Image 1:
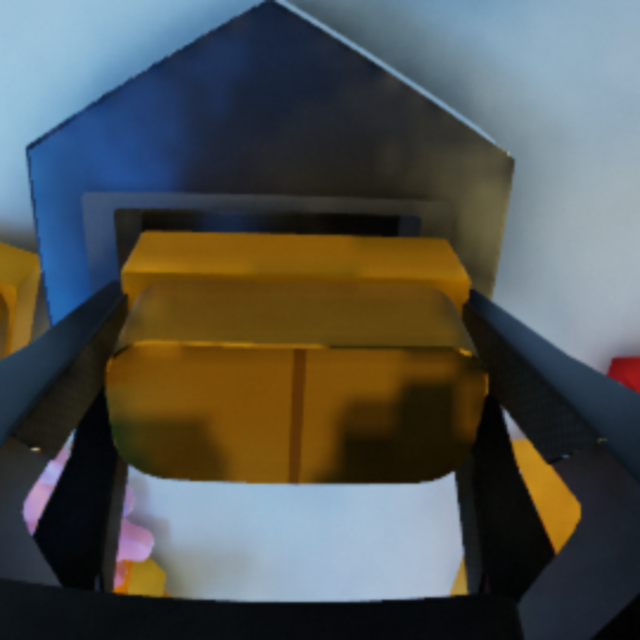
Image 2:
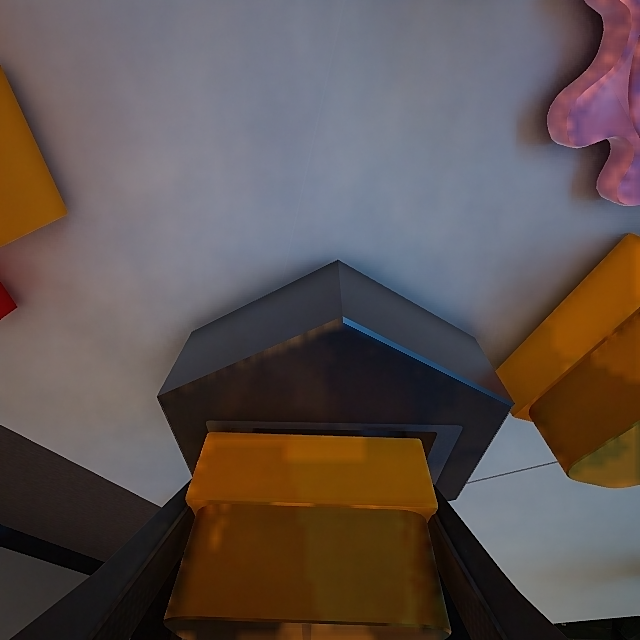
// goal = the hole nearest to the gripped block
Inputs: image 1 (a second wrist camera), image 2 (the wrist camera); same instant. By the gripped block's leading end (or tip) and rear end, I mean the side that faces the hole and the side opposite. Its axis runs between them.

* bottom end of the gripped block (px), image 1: x=293, y=302
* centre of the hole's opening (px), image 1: x=265, y=281
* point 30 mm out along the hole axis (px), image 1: x=258, y=361
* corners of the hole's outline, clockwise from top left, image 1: x=113, y=207, x=422, y=216, x=405, y=348, x=125, y=339
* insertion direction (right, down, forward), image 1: [0.01, -0.42, 0.91]
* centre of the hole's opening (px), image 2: x=331, y=458
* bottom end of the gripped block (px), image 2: x=313, y=462
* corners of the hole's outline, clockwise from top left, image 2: x=229, y=427, x=438, y=431, x=416, y=483, x=243, y=480
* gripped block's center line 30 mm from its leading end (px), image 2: x=308, y=581
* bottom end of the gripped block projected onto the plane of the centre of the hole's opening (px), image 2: x=314, y=452
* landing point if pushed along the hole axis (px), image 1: x=293, y=294
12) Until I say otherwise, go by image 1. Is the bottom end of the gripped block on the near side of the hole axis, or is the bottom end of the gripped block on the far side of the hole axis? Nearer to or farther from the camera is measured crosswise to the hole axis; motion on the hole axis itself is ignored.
far side
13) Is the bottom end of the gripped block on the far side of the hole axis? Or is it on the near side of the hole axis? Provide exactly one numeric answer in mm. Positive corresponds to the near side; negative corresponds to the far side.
-2.9
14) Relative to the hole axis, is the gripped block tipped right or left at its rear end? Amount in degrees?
right, 1 degree
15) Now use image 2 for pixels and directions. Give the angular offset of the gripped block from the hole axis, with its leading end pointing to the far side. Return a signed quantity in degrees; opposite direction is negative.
0
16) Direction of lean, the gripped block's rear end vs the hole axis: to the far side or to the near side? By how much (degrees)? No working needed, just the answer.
0 degrees
